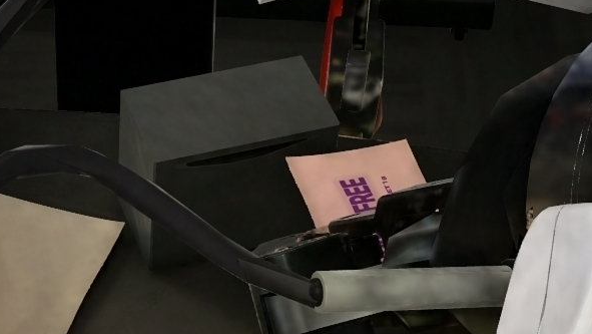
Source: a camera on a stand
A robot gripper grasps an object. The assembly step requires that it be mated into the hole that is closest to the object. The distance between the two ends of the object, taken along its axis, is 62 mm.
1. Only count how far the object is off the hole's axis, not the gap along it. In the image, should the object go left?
Yes

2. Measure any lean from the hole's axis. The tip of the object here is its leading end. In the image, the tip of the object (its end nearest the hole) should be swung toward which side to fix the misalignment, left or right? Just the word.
left

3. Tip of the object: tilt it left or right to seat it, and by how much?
Left by 4°
